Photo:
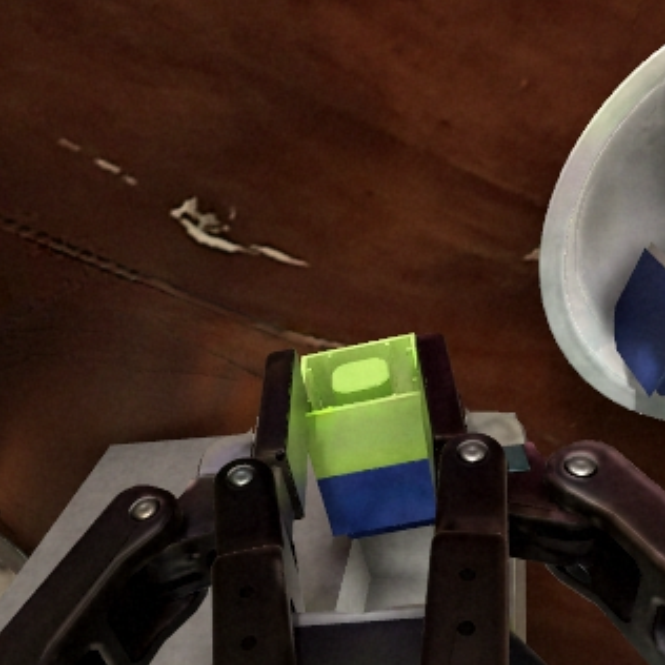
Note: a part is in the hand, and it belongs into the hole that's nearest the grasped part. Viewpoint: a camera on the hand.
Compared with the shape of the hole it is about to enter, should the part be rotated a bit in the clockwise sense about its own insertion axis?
Yes
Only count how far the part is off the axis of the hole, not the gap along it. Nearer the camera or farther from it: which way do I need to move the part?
Nearer the camera.
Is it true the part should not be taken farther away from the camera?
Yes
